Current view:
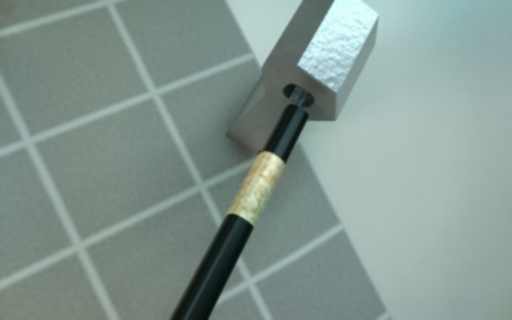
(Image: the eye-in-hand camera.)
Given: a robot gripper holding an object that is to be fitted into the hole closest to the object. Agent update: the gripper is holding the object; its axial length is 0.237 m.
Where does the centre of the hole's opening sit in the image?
[298, 95]
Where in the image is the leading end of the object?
[296, 112]
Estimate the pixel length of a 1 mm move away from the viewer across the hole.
1.7
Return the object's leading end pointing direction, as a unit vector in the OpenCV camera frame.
[0.40, -0.74, 0.53]
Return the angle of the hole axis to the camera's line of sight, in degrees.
60 deg
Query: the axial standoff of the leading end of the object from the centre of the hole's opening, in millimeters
6.0 mm
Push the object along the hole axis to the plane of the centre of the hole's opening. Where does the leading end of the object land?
[305, 96]
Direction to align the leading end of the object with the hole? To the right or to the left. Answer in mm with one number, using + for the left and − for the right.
1.9
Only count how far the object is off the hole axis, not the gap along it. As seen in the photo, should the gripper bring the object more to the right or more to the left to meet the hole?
It should bring it more to the left.
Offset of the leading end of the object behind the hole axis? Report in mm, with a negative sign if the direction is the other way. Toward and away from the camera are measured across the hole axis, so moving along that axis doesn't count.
-1.6
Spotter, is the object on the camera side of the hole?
Yes
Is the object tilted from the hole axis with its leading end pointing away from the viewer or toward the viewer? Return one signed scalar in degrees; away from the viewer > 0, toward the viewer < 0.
10
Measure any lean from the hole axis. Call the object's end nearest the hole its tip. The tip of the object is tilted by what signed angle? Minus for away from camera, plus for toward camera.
-10°
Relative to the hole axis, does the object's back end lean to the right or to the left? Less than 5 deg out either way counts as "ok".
ok
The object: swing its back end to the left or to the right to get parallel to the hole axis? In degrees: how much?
left, 1 deg
